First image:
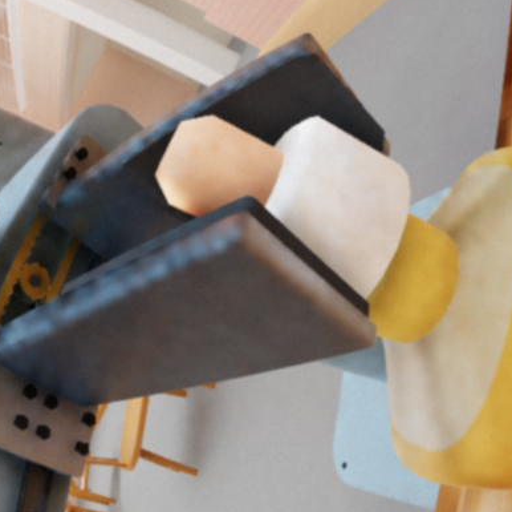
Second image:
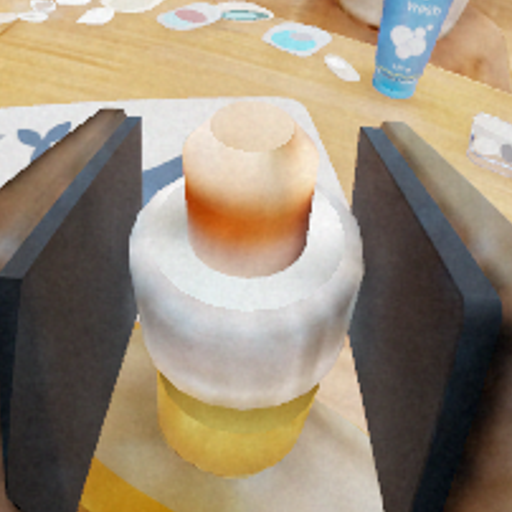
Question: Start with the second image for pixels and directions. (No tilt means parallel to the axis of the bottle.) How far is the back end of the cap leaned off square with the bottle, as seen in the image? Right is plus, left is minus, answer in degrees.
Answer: -4°
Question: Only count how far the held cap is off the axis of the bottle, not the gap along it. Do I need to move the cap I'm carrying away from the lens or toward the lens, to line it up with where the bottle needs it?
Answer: I need to move it toward the lens.
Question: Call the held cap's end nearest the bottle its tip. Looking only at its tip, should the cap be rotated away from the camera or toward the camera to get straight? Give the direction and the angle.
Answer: Toward the camera, 3°
